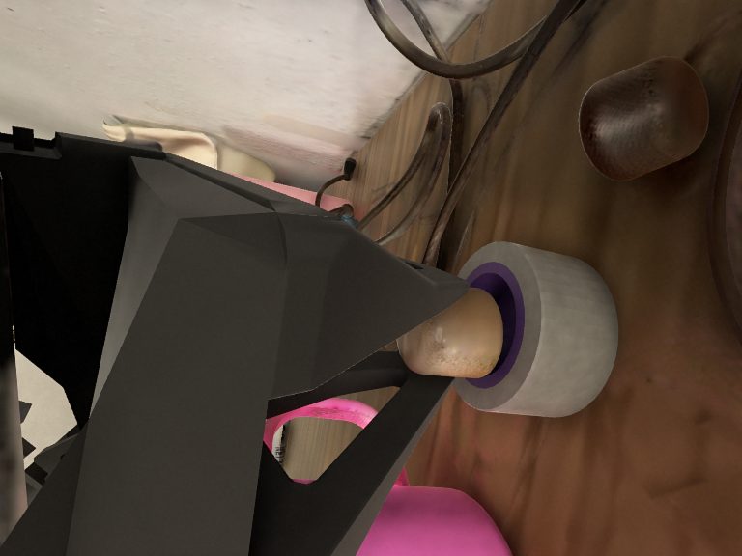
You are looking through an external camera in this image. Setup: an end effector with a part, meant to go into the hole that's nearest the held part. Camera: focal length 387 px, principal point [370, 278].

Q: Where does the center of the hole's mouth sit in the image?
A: [482, 323]
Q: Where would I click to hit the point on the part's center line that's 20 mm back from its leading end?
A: [417, 328]
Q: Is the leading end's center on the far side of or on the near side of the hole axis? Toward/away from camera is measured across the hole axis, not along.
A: near side
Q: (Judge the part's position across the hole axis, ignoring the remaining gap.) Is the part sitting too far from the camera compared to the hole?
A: No
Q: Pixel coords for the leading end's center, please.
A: [478, 332]
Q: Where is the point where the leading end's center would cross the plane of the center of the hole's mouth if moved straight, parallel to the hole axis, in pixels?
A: [485, 333]
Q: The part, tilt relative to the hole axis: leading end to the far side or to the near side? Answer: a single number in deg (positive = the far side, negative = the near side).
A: 1.1
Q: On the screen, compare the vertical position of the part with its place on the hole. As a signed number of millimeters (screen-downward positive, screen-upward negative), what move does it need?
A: -2.9 mm
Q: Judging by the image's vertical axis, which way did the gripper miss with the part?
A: Down
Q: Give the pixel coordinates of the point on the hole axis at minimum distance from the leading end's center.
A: [475, 322]
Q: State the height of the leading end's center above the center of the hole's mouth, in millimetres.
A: 2.4 mm
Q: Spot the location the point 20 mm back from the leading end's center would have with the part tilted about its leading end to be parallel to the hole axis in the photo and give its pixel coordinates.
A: [417, 323]
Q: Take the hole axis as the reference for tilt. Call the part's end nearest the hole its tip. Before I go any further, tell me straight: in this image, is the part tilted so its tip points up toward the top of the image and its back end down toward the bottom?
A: Yes
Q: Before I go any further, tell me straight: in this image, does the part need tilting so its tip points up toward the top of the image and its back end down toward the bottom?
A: No
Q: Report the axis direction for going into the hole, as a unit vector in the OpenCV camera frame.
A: [0.95, 0.17, 0.28]
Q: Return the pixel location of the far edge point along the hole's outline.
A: [456, 319]
